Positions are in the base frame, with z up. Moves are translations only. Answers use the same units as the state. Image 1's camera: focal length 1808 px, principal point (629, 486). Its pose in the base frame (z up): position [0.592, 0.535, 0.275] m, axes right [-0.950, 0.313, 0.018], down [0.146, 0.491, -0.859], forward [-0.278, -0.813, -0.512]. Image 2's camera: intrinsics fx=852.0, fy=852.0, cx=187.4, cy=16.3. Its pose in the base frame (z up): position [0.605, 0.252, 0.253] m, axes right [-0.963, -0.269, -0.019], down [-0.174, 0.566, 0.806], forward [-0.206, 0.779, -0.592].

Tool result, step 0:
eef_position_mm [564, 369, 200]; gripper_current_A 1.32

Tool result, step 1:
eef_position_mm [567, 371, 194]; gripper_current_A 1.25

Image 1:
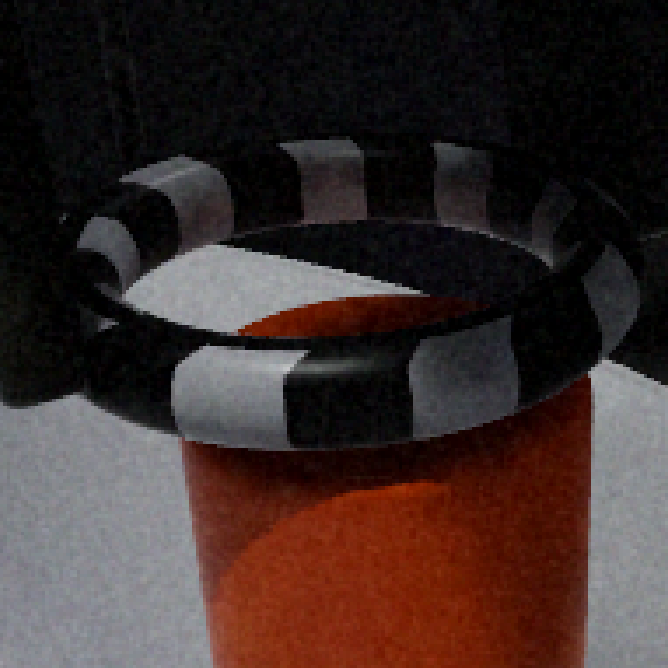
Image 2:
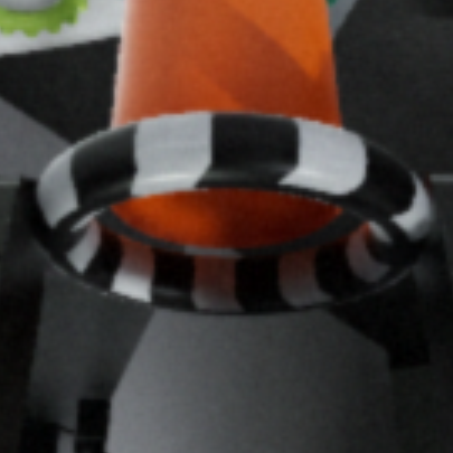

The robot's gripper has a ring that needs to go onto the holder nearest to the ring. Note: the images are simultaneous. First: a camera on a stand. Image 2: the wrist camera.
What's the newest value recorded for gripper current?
1.25 A

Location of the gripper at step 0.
[564, 369, 200]
